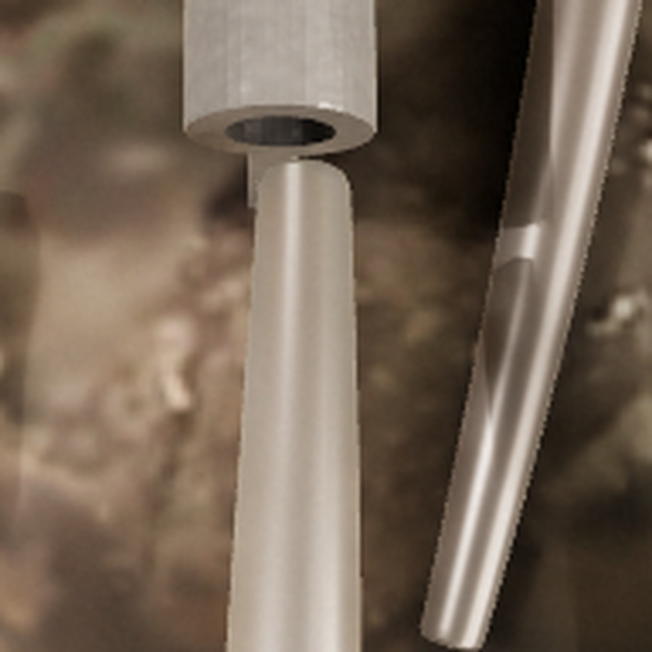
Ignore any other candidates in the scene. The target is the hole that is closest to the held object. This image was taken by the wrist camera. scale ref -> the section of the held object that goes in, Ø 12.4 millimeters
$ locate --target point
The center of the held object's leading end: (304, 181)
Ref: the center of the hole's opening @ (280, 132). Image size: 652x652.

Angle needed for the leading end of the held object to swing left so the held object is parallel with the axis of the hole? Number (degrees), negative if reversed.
+1
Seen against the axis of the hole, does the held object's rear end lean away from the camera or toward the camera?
Toward
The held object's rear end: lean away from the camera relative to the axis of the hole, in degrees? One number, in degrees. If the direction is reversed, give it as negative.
-22
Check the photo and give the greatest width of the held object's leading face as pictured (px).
92 px
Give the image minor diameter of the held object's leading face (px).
50 px
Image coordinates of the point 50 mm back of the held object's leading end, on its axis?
(295, 594)
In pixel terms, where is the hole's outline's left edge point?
(223, 132)
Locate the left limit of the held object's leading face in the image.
(258, 180)
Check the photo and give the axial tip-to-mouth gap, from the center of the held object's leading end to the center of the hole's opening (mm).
6.8 mm
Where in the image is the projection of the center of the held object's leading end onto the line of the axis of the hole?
(280, 185)
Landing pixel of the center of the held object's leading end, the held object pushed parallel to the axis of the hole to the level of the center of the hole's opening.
(304, 127)
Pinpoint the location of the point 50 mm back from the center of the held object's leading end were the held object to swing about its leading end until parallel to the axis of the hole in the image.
(302, 601)
